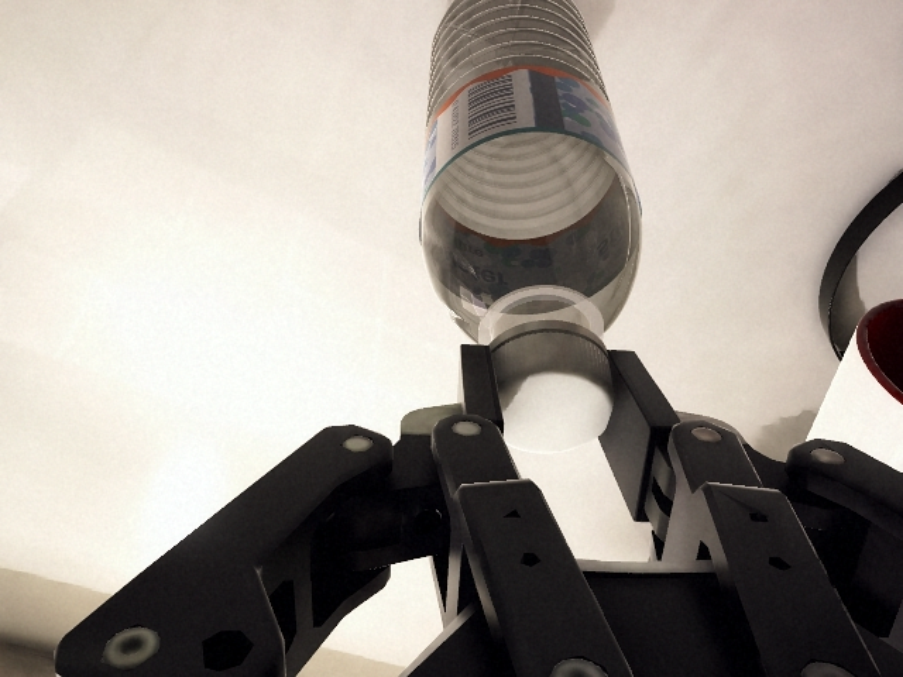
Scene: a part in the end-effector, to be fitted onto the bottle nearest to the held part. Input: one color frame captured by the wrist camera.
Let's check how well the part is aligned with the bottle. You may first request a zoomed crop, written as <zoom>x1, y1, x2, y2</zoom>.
<zoom>420, 190, 710, 480</zoom>
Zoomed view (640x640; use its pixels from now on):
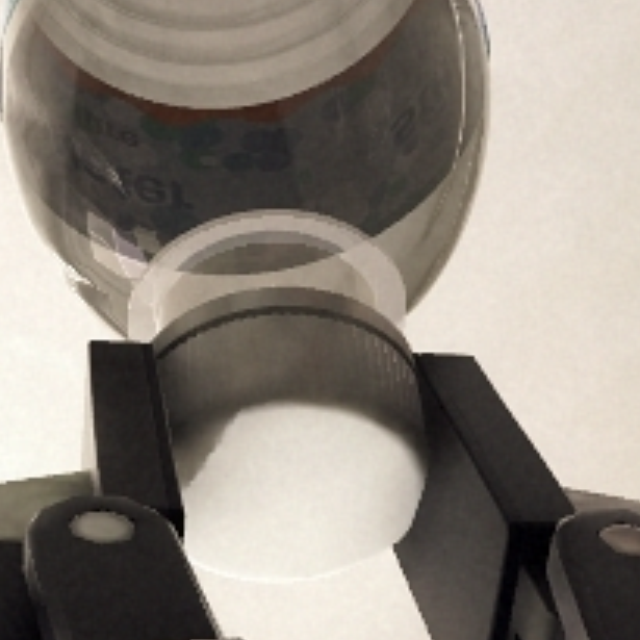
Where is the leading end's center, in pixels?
(273, 390)
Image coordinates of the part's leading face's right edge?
(418, 376)
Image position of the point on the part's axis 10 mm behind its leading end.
(281, 461)
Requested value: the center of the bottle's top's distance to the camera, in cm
18.9 cm
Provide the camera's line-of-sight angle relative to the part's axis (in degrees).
46°
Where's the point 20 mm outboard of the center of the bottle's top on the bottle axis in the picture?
(281, 456)
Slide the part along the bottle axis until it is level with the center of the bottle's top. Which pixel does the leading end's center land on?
(263, 294)
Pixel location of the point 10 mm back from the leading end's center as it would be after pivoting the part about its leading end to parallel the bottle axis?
(281, 461)
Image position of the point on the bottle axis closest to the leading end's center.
(277, 421)
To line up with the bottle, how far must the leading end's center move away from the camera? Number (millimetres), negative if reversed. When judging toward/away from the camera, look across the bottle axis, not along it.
4.9
